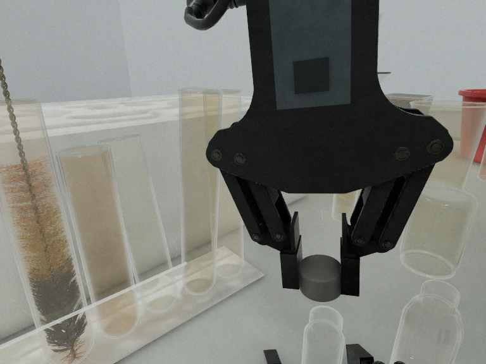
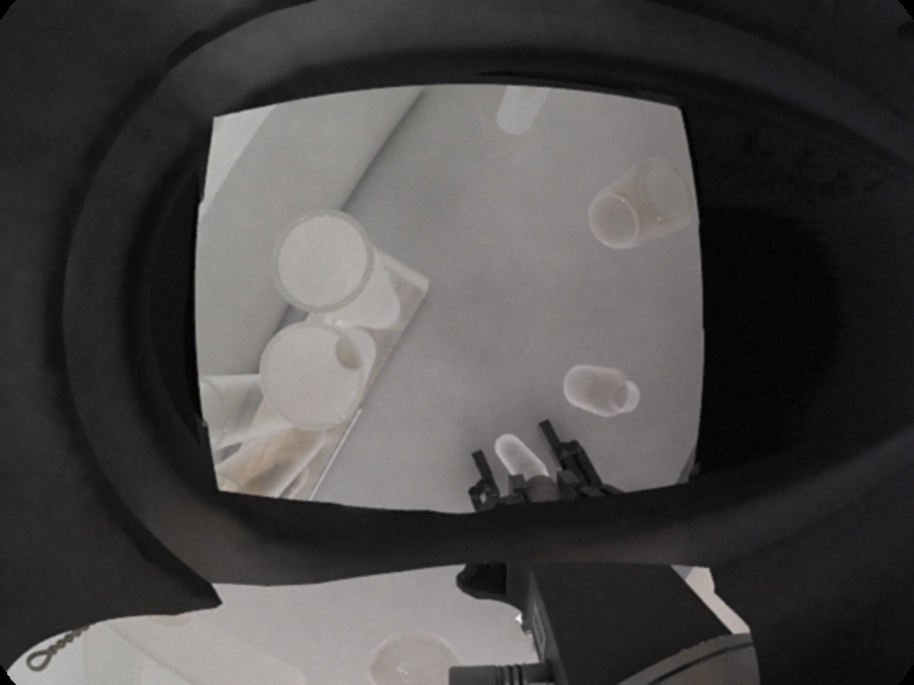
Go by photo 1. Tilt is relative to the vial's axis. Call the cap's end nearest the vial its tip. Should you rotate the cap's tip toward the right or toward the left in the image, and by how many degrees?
Toward the left, 5.4°

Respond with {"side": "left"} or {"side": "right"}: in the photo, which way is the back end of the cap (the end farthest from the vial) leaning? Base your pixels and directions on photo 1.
{"side": "left"}

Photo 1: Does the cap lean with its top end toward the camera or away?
toward

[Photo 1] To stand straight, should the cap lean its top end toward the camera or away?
away

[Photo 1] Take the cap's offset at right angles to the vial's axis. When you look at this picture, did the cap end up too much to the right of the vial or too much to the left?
left
